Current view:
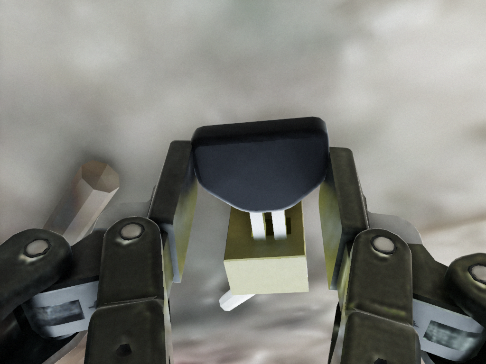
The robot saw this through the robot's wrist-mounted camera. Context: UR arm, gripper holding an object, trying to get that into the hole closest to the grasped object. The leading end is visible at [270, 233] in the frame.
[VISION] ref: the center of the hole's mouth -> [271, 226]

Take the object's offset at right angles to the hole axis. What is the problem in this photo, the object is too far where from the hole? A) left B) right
A

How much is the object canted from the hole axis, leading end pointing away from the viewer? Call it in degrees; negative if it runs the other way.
0

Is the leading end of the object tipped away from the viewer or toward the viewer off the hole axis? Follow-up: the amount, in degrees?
0°

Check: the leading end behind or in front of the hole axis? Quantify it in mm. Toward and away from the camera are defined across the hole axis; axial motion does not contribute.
in front, 4.8 mm

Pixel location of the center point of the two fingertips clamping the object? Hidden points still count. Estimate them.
[258, 166]

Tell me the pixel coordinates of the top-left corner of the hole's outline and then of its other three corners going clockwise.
[252, 220], [290, 217], [291, 234], [251, 236]

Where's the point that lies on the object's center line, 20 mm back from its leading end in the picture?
[264, 187]

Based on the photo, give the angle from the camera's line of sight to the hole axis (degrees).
48°

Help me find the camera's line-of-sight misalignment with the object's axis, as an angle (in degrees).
47°

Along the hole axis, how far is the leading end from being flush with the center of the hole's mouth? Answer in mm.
1.1 mm

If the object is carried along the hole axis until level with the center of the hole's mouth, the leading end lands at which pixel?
[270, 236]

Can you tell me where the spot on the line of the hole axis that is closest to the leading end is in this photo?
[270, 224]

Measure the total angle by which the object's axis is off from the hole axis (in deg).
1°
